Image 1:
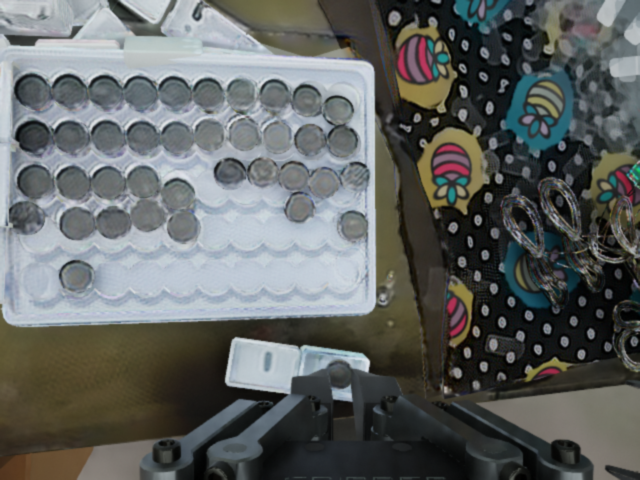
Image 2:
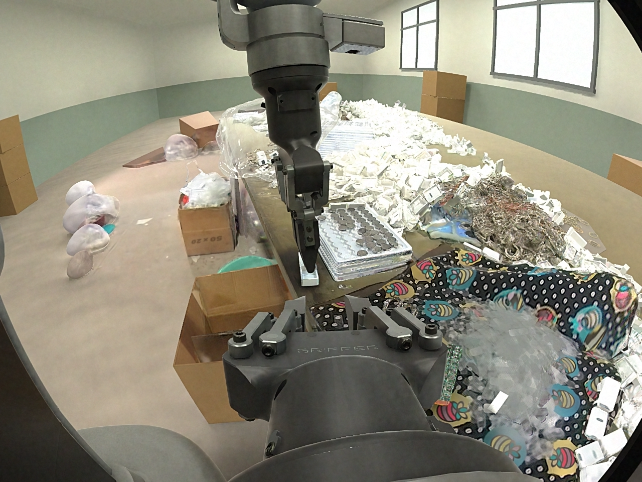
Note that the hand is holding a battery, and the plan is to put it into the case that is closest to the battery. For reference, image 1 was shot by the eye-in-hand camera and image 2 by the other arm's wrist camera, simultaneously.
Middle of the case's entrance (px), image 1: (333, 376)
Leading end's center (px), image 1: (338, 372)
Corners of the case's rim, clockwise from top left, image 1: (306, 352), (366, 361), (360, 399), (299, 391)
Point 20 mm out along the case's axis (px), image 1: (343, 390)
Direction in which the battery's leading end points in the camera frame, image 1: [-0.02, -0.09, 1.00]
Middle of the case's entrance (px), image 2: (309, 271)
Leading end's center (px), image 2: (311, 269)
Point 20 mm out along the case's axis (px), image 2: (308, 255)
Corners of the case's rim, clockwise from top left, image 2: (301, 265), (315, 264), (317, 278), (302, 279)
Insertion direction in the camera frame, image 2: [0.00, 0.86, 0.50]
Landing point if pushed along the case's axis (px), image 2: (311, 272)
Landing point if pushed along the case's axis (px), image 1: (337, 371)

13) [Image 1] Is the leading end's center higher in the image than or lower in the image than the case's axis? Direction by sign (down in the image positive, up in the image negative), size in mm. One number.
-2

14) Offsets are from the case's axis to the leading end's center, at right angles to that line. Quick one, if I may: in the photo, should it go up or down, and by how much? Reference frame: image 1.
Down, 2 mm
